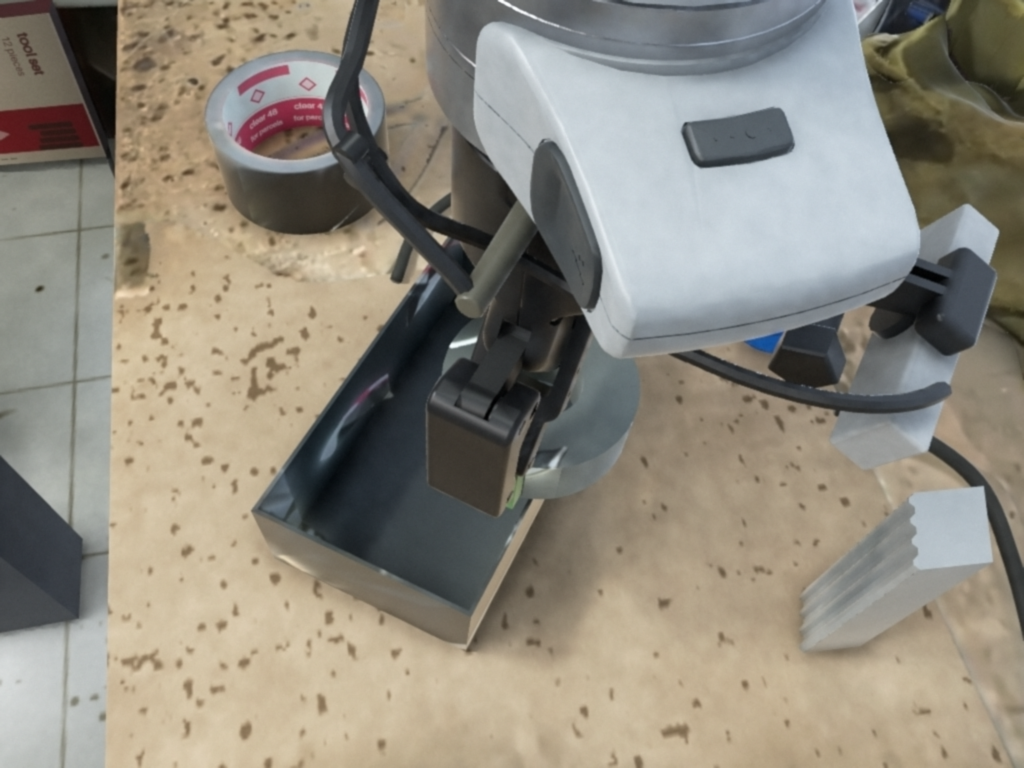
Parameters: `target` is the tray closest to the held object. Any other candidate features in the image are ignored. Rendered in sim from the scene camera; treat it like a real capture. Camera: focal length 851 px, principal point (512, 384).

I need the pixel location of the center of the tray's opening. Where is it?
(466, 389)
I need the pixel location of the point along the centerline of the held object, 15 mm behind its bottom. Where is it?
(538, 395)
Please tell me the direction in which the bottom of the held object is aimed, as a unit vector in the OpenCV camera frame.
[-0.06, 0.53, 0.85]
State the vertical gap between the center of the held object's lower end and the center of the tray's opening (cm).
0.5
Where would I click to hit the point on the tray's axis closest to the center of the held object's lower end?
(466, 383)
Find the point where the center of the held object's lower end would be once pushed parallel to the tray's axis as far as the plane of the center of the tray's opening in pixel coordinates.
(534, 419)
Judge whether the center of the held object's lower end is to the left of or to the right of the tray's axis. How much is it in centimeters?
3.1 cm right
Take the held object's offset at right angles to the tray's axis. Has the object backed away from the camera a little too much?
No
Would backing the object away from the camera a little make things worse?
No
